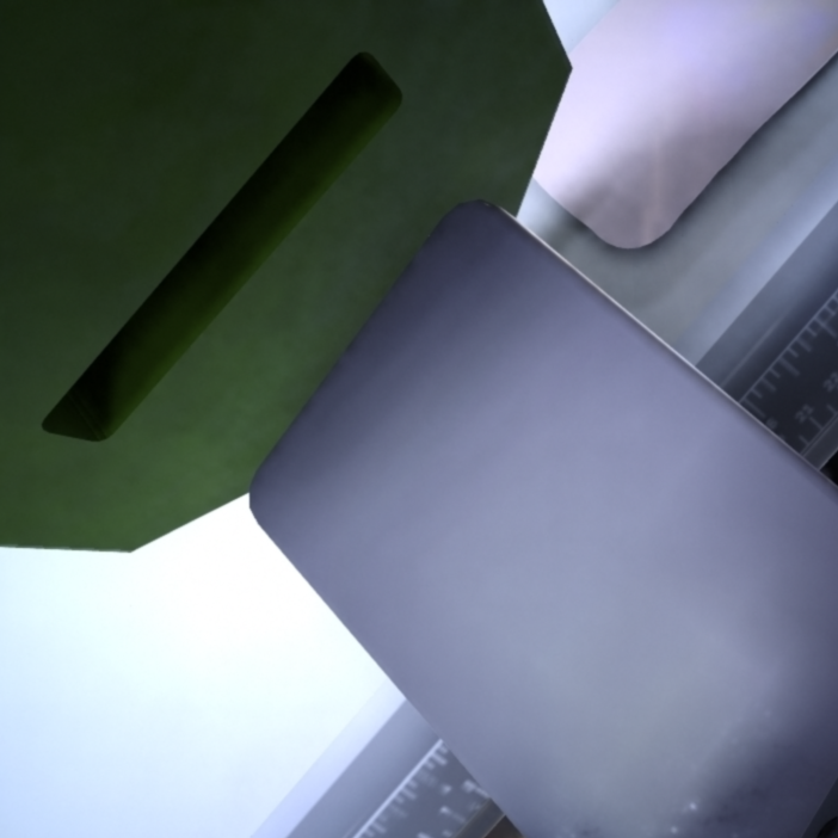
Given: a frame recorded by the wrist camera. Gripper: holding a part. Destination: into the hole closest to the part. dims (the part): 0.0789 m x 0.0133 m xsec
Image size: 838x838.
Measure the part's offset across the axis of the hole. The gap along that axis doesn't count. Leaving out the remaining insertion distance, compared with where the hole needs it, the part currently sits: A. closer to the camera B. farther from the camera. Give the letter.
B
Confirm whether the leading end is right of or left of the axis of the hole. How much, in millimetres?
Right, 8.0 mm
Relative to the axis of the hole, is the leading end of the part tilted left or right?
Left
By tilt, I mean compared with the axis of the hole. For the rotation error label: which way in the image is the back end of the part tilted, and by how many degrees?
Right, 3°
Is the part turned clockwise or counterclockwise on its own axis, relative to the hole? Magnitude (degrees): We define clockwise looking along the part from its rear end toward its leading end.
Counterclockwise, 7°
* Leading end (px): (357, 353)
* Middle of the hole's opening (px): (221, 264)
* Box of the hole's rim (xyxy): [34, 44, 407, 443]
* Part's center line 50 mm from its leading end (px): (532, 526)
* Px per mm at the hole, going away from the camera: 4.0
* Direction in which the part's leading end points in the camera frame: [-0.67, -0.67, 0.34]
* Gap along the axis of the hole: 9.9 mm
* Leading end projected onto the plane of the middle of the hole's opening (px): (329, 321)
